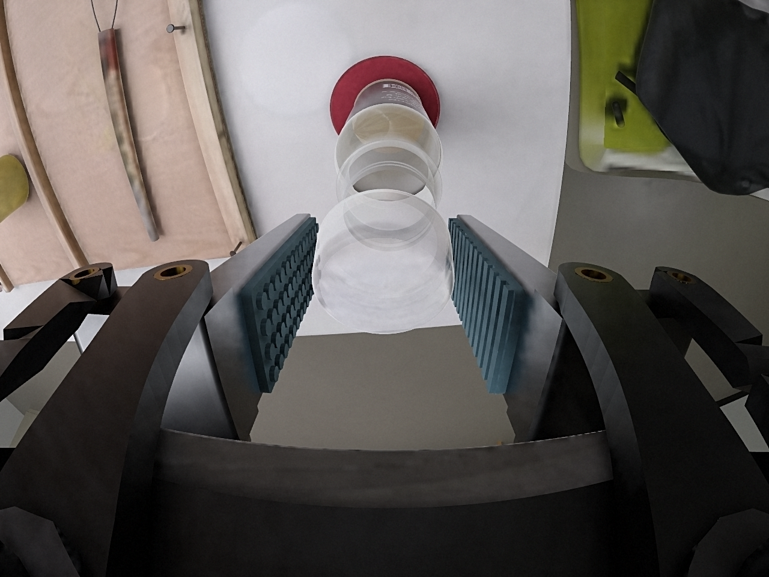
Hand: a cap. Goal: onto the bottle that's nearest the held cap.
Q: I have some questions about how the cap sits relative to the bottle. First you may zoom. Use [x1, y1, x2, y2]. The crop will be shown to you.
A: [290, 90, 520, 320]
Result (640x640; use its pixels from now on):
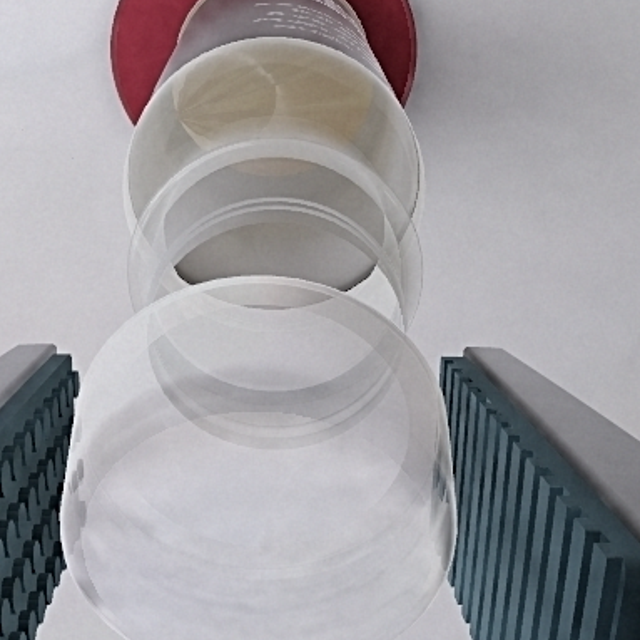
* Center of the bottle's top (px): x=275, y=331
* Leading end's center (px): x=260, y=436
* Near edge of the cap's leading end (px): x=260, y=268
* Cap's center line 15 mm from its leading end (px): x=258, y=522
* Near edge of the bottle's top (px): x=276, y=206
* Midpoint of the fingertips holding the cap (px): x=259, y=445
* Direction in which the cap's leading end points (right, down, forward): [0.01, -0.68, 0.73]
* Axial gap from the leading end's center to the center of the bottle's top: 17 mm

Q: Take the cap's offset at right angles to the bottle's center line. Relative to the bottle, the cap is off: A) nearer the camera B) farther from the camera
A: B

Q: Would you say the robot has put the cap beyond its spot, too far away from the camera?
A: Yes

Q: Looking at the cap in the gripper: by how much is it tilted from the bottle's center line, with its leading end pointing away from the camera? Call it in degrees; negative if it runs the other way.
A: -3

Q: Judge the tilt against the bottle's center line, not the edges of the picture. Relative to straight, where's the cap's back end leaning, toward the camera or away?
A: It's leaning away from the camera.
